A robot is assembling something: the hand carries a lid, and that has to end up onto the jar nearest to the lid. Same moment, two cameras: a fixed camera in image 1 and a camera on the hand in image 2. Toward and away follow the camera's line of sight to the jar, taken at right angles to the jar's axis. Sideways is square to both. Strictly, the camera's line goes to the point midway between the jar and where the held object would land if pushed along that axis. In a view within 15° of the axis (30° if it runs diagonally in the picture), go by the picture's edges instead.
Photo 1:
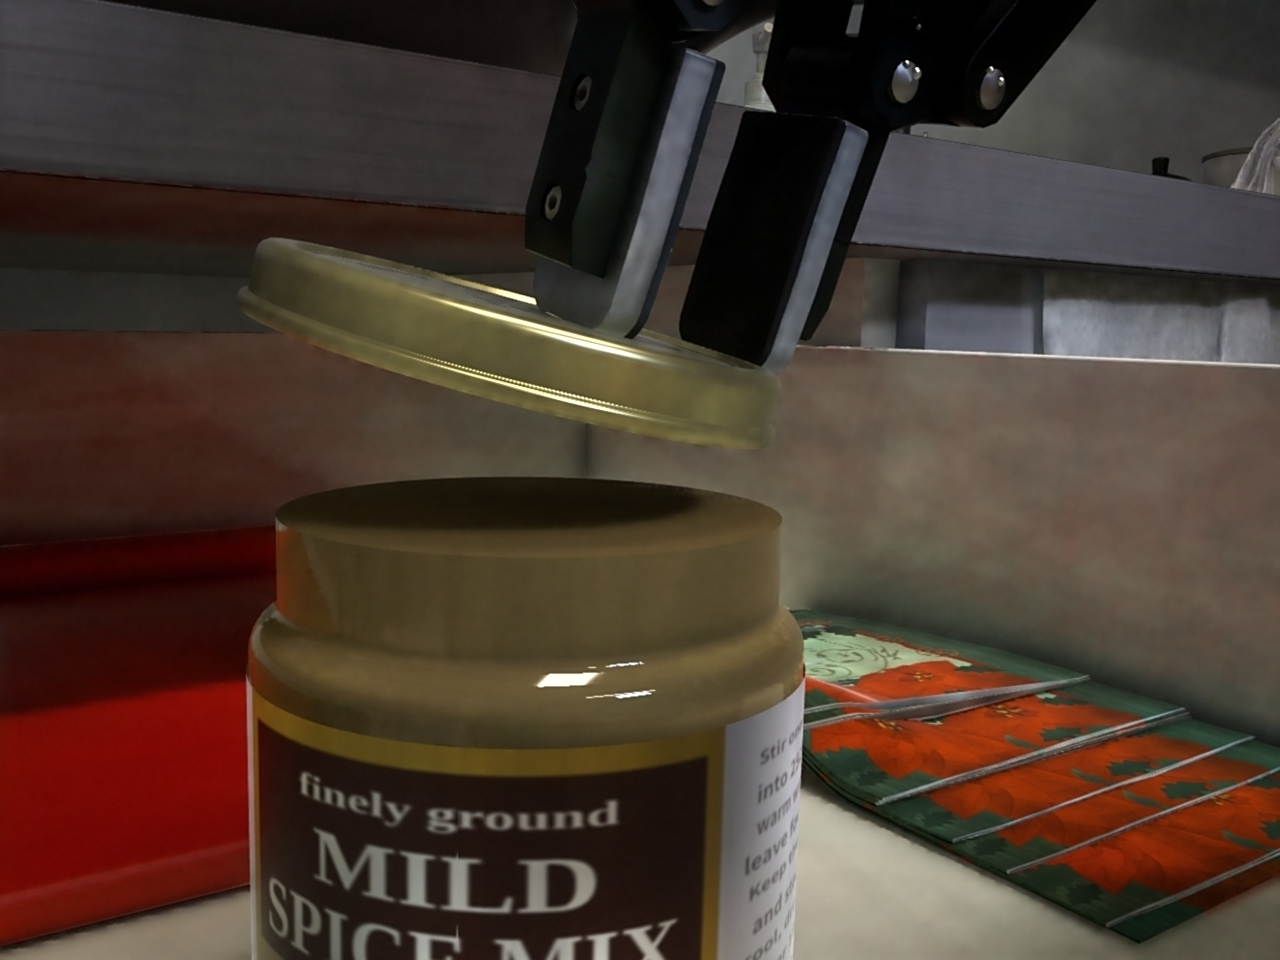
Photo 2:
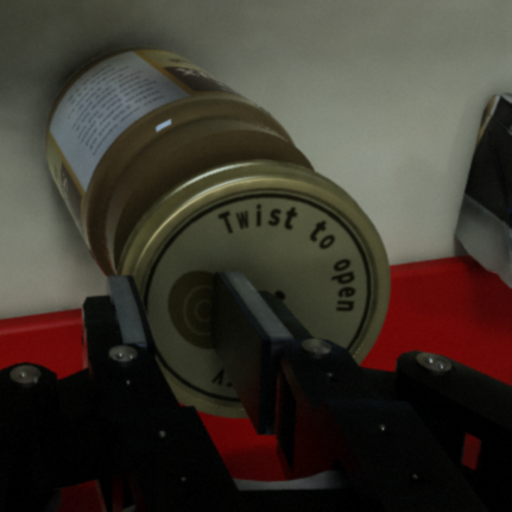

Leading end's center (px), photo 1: (513,371)
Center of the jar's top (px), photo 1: (533,508)
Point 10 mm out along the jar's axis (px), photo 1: (534,434)
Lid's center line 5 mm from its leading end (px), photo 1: (522,335)
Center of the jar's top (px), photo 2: (220,234)
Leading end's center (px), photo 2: (247,287)
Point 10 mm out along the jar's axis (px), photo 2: (236,252)
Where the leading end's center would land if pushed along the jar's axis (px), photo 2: (217,252)
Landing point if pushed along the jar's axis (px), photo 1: (511,502)
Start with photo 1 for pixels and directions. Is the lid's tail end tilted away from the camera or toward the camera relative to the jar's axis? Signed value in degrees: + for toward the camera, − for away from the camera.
+3.2
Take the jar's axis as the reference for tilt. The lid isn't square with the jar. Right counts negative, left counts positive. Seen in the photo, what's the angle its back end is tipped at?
-13.5°
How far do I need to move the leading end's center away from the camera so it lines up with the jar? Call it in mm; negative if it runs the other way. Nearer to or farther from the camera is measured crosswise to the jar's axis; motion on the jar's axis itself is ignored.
-6
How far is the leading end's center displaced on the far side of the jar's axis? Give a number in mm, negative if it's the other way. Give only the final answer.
+6
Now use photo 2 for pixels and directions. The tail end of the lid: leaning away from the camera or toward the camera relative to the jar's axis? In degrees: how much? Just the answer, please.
13.8° toward
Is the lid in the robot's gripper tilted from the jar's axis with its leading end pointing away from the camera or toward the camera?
Away
